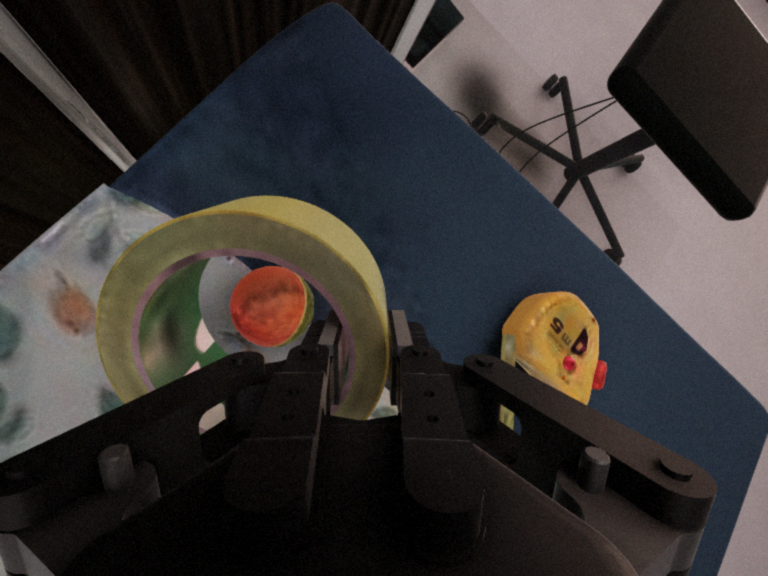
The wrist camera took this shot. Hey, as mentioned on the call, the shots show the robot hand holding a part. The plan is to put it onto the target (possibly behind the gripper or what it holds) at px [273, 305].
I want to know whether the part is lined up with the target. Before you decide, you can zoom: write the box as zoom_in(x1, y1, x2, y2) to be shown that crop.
zoom_in(100, 160, 500, 560)
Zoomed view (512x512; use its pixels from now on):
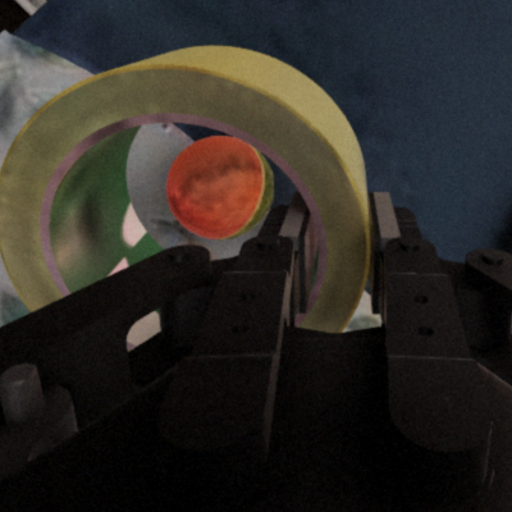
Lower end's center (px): (227, 187)
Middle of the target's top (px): (221, 185)
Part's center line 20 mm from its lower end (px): (212, 210)
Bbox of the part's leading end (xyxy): [85, 45, 366, 305]
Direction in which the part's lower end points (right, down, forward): [-0.02, -0.33, 0.94]

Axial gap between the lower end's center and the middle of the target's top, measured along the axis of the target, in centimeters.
Hard to tell from nearly end-on: roughly 1.9 to 4.1 cm. A side view would settle it.
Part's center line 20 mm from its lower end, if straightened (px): (228, 185)

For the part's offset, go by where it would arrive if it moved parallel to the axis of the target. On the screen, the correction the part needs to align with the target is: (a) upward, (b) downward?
(a) upward

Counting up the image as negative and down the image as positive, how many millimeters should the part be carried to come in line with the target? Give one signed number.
-2 mm

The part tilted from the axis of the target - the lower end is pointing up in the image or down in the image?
Up

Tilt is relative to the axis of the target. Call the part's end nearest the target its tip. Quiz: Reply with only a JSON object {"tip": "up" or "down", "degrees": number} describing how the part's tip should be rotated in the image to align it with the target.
{"tip": "down", "degrees": 24.0}

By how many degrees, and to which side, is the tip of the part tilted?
14.2° to the right
